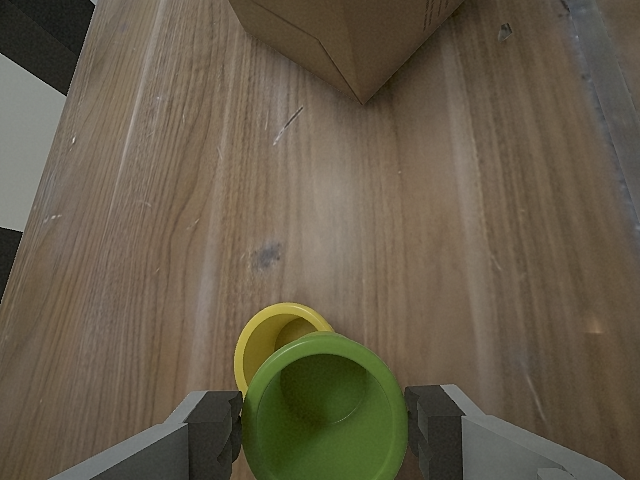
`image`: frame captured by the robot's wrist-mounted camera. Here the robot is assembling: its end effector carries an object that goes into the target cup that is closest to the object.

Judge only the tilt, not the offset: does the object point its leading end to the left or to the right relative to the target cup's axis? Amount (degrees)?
14 degrees left
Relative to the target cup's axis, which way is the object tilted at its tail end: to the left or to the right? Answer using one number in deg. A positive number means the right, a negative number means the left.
14
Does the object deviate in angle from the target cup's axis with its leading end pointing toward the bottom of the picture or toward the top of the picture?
Up
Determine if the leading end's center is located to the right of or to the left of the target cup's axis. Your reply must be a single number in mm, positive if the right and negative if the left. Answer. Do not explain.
21.2
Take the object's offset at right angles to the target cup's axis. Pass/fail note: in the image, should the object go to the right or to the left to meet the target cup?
To the left
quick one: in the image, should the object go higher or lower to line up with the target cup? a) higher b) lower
a
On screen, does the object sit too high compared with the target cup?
No
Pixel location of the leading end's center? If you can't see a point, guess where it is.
(323, 377)
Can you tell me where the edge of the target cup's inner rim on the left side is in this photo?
(242, 359)
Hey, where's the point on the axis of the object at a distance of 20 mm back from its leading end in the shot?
(323, 399)
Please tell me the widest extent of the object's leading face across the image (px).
95
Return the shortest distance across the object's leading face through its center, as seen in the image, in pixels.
90
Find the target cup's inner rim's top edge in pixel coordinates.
(285, 313)
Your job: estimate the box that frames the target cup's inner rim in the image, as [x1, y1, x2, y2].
[241, 313, 328, 414]
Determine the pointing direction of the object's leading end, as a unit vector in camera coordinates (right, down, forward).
[0.01, 0.11, 0.99]
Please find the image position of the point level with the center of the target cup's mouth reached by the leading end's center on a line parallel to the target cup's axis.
(326, 374)
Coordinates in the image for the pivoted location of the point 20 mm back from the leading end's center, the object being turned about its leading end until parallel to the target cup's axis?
(310, 389)
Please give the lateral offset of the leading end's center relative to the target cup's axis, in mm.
21.6
